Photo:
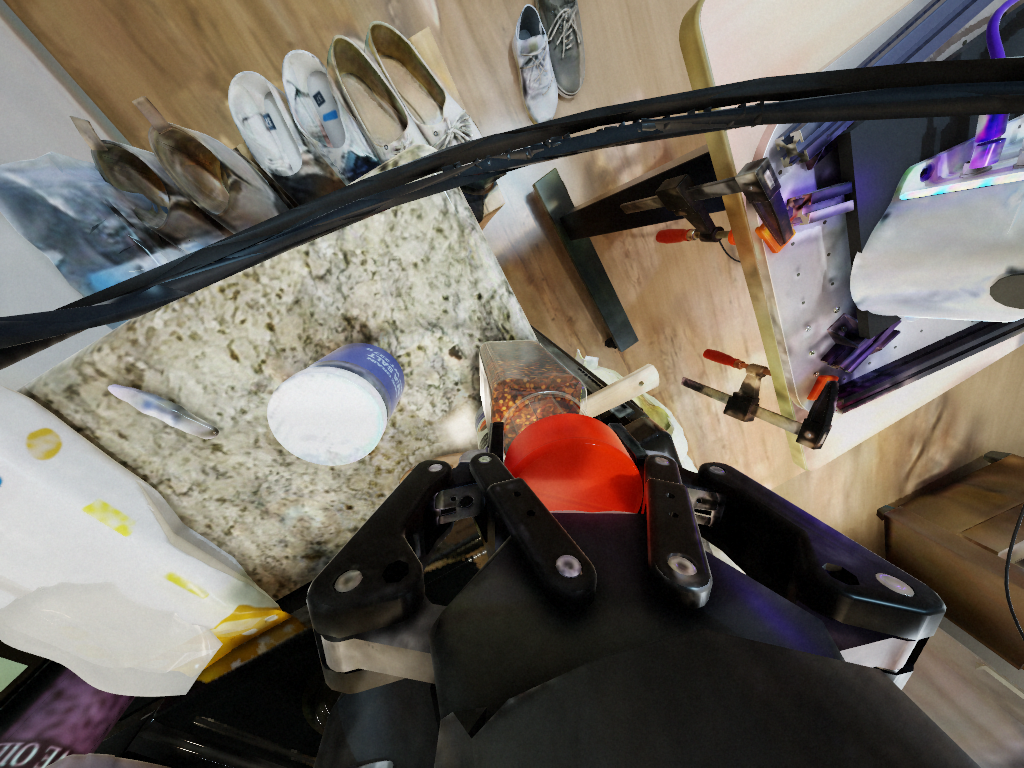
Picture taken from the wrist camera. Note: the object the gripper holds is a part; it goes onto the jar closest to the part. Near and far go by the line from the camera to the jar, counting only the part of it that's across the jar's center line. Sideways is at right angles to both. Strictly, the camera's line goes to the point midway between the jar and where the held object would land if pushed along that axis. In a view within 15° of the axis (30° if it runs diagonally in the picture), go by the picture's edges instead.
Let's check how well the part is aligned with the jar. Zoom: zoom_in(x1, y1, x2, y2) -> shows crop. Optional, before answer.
zoom_in(420, 300, 640, 520)
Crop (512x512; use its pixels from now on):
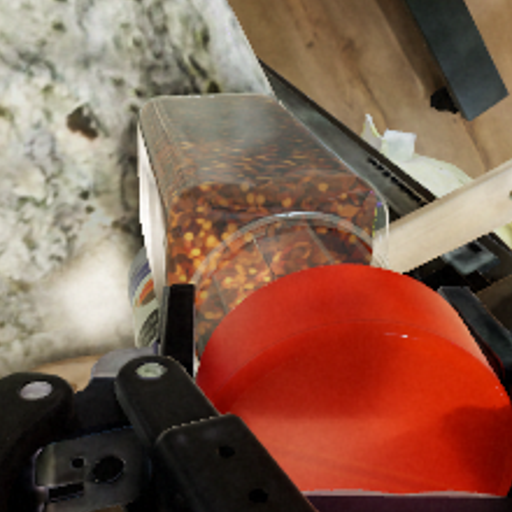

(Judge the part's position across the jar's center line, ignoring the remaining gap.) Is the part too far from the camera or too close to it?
Too close to the camera, by 2 mm.

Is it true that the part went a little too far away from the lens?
No

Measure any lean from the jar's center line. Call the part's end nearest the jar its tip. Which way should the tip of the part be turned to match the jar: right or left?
Left

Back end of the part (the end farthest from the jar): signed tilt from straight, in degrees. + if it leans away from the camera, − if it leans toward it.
-5°

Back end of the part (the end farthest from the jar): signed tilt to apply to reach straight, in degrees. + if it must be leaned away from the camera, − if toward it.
5°
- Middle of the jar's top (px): [316, 364]
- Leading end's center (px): [335, 389]
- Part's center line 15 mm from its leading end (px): [349, 441]
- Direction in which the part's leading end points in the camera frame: [0.00, -0.36, 0.93]
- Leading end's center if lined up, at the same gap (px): [335, 400]
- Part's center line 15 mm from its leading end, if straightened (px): [363, 441]
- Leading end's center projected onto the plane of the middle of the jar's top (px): [316, 354]
